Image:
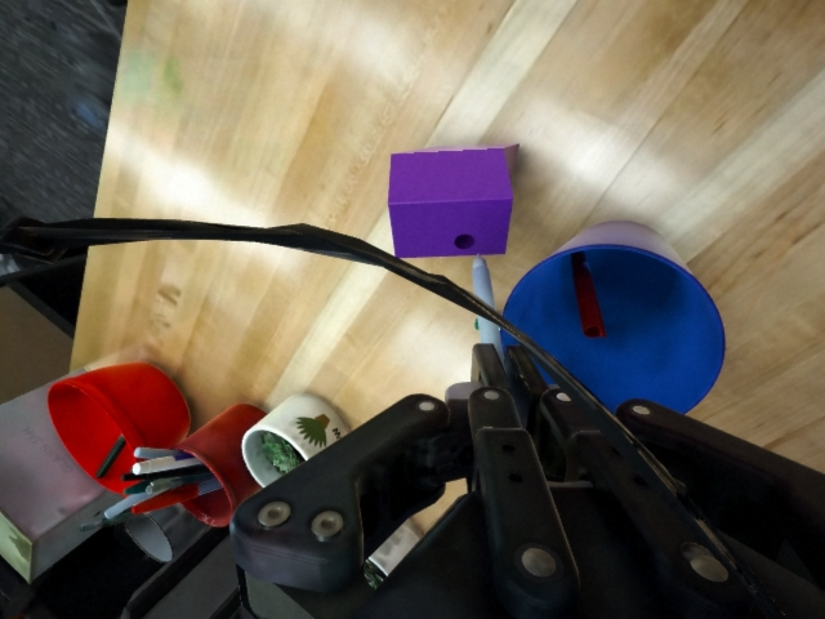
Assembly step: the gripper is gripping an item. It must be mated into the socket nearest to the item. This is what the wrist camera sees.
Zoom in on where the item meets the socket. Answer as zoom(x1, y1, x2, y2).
zoom(390, 190, 520, 320)
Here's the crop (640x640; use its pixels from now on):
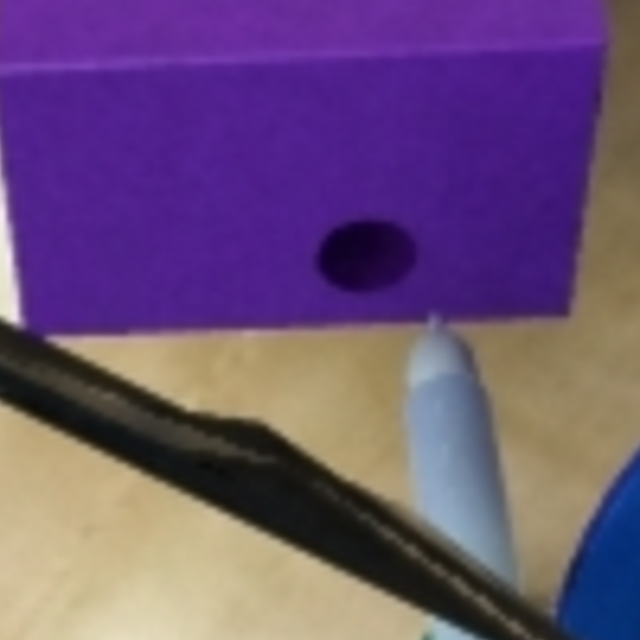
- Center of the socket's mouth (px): (366, 256)
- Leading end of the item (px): (434, 315)
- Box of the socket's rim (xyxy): [315, 219, 417, 292]
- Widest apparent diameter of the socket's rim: 102 px
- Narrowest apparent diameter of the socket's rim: 72 px
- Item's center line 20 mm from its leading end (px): (454, 448)
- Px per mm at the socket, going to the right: 10.1
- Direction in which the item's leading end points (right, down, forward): [0.02, -0.71, 0.71]
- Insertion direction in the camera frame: [0.01, -0.79, 0.61]
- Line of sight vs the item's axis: 38 degrees
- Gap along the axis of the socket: 7 mm
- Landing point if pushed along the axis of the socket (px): (428, 265)
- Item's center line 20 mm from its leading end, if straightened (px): (452, 467)

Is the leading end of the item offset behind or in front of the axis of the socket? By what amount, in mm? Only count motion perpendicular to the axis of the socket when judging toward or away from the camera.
Behind, 2 mm

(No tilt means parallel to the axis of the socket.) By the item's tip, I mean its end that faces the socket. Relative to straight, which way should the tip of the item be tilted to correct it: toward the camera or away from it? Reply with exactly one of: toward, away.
toward

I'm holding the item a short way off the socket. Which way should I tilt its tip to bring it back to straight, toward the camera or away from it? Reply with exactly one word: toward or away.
toward
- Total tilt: 7 degrees
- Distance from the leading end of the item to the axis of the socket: 6 mm
